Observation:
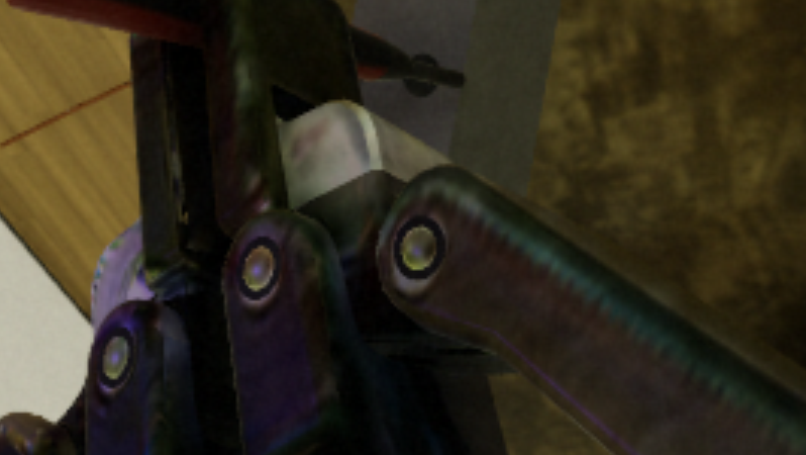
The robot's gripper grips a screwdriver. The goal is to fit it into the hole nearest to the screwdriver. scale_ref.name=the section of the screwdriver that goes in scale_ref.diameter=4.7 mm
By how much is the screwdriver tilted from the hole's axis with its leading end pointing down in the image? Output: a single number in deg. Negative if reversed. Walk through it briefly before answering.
Leading end at (457, 80)
50 mm back along its center line: (258, 33)
If it were straight, that would be at (256, 36)
The difference has a component of 4.0 px up in the image
At about 7.8 px/mm, that's 4.0 / 7.8 = 0.5 mm
Its back end leans asin(0.5 / 50) = 1° that way, so its leading end points down in the image
Answer: +1
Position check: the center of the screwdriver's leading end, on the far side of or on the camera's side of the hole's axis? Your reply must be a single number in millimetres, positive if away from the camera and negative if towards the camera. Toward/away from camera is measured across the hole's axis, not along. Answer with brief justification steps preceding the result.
Leading end at (457, 80), hole at (421, 75)
Gap along the axis ≈ 0.0 mm
Pushed straight in, it lands at (457, 80)
Its miss has a component of 36.6 px towards the camera
Scale that way ≈ 5.22 px/mm
Offset = 36.6 / 5.22 = 7.0 mm
Answer: -7.0
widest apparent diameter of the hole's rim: 45 px
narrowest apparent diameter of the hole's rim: 37 px
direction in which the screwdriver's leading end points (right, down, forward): [0.58, 0.22, 0.78]
